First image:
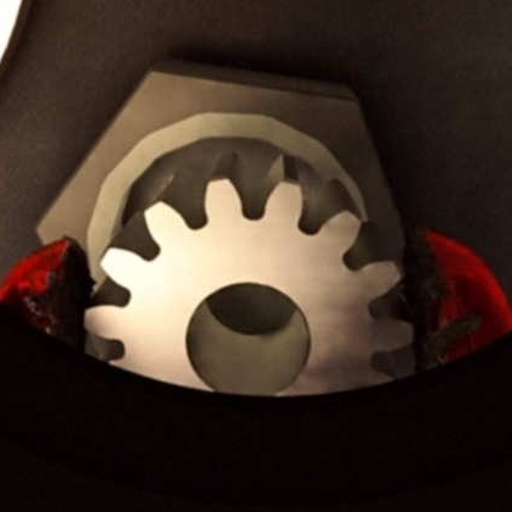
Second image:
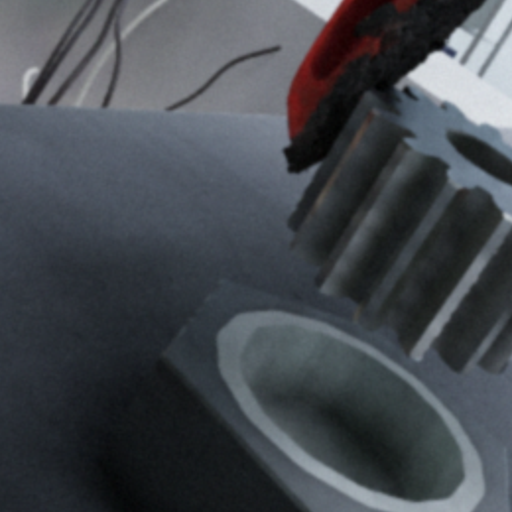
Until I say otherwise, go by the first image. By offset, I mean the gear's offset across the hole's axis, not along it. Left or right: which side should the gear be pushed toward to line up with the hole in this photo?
left
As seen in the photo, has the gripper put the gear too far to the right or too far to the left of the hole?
It has put it too far to the right.
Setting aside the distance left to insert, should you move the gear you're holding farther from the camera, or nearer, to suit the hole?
Farther
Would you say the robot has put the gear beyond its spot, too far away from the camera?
No
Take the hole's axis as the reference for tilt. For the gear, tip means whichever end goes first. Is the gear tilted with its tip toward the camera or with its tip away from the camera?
It's tilted 4° with its tip away from the camera.
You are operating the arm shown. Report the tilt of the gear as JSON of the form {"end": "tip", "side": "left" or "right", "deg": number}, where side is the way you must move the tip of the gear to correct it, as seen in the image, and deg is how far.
{"end": "tip", "side": "left", "deg": 2}
